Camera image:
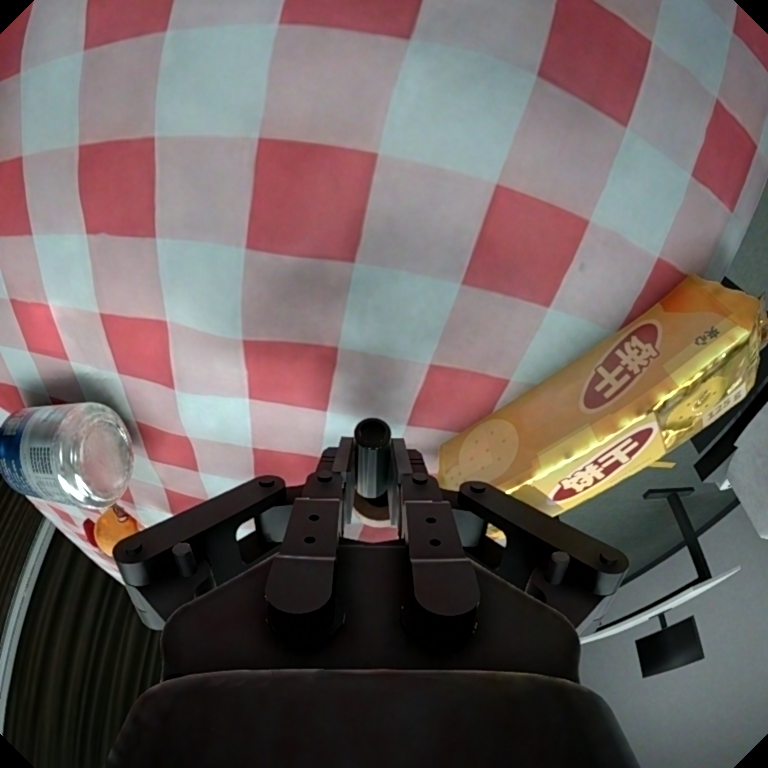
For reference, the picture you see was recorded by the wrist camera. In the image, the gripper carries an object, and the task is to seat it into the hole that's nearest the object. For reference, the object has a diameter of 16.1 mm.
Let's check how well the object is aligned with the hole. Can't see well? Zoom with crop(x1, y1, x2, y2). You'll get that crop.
crop(290, 410, 410, 530)
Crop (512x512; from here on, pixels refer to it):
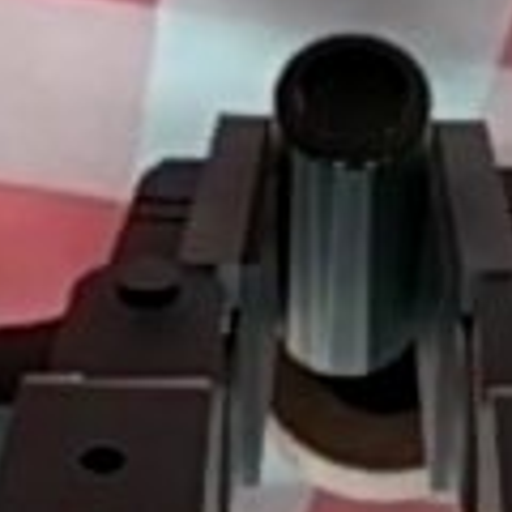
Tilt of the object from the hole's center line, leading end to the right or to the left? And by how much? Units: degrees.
right, 1°
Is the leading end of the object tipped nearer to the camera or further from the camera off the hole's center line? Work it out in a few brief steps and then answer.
If it were straight, the object would be seen about 17° from end-on
It's seen about 25° from end-on
Its tail end leans 25 - 17 = 8° further from the camera, so its leading end points nearer to the camera
=> nearer
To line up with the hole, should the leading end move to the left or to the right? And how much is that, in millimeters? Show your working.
Leading end at (346, 310), hole at (385, 341)
Gap along the axis ≈ 15.2 mm
Pushed straight in, it lands at (345, 346)
Its miss has a component of 39.4 px to the left
Scale that way ≈ 8.41 px/mm
Offset = 39.4 / 8.41 = 4.7 mm
=> right, 4.7 mm
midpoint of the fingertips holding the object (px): (350, 231)
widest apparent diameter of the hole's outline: 151 px
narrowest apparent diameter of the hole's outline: 142 px
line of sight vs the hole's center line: 16°
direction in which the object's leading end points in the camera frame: [-0.04, 0.66, 0.75]
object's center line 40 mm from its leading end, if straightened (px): (351, 176)
